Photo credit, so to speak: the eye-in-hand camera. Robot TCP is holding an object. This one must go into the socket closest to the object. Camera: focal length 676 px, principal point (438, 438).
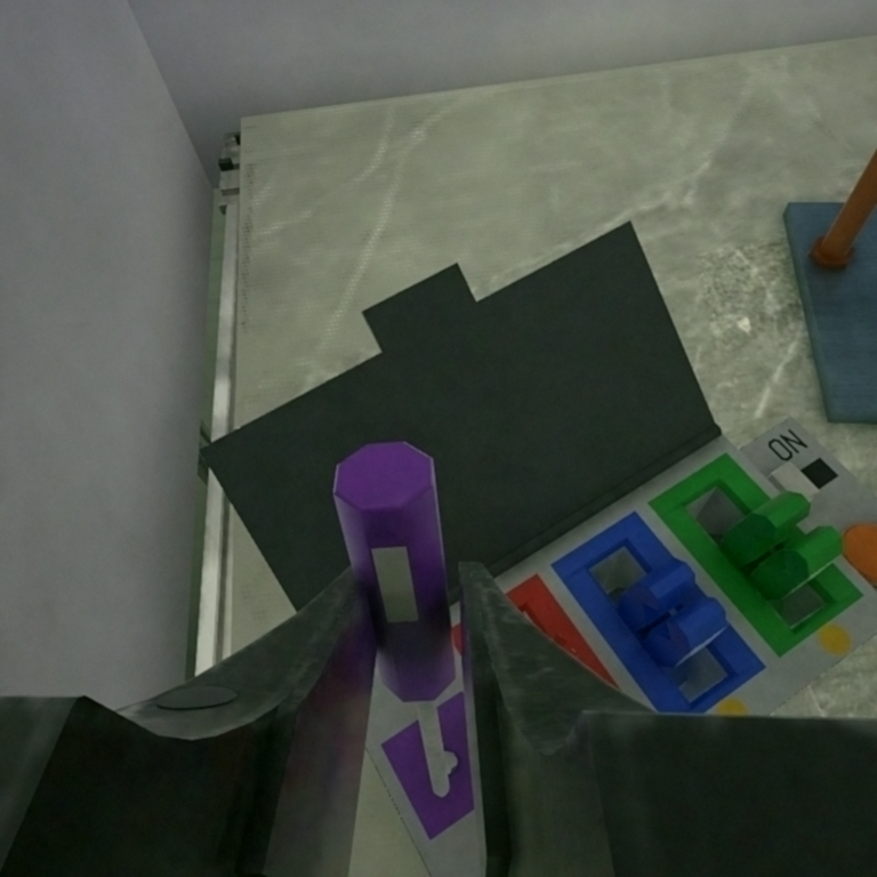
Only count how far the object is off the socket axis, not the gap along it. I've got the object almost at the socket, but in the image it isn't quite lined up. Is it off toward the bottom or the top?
bottom
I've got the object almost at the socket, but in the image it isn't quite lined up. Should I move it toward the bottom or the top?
top
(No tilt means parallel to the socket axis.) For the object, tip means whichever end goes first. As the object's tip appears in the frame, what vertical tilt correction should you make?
Tip tilted up
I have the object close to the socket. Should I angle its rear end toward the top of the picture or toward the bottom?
Bottom
